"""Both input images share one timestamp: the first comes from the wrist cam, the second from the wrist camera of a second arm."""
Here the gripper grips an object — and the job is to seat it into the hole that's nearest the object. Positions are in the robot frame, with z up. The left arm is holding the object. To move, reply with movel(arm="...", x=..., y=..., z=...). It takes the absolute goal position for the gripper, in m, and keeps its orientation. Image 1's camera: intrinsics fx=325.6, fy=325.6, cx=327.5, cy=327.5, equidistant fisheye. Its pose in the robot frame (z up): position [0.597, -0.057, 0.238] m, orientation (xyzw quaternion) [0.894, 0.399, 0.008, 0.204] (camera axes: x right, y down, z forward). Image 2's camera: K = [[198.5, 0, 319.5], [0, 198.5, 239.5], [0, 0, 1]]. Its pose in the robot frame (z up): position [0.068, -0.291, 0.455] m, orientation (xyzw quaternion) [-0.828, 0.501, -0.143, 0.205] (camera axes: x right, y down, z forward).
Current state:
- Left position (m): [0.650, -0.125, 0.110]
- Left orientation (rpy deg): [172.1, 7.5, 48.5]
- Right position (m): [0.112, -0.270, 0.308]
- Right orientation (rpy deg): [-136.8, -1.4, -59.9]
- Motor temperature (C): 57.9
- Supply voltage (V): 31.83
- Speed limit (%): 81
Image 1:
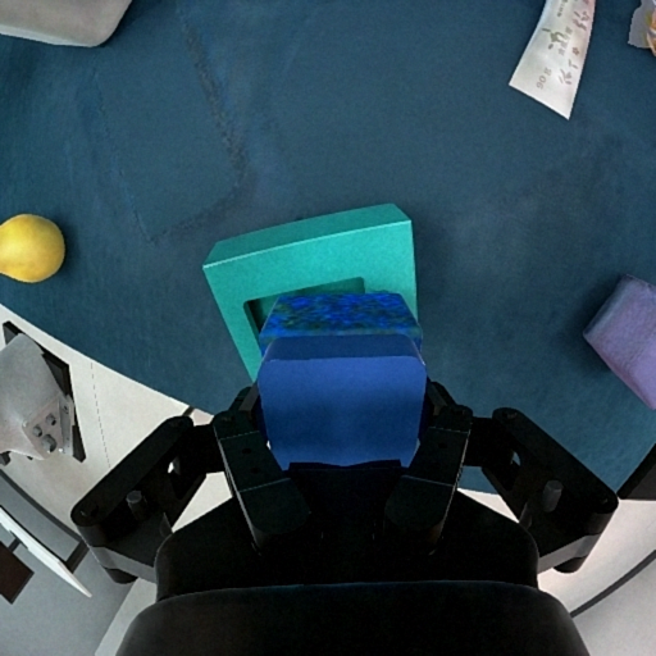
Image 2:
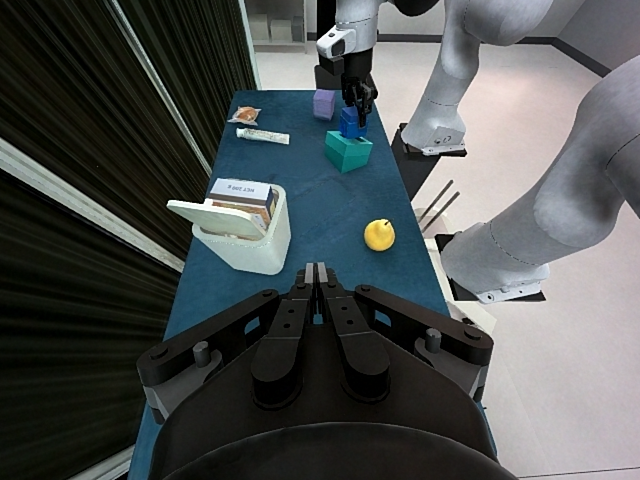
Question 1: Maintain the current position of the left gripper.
movel(arm="left", x=0.650, y=-0.125, z=0.110)
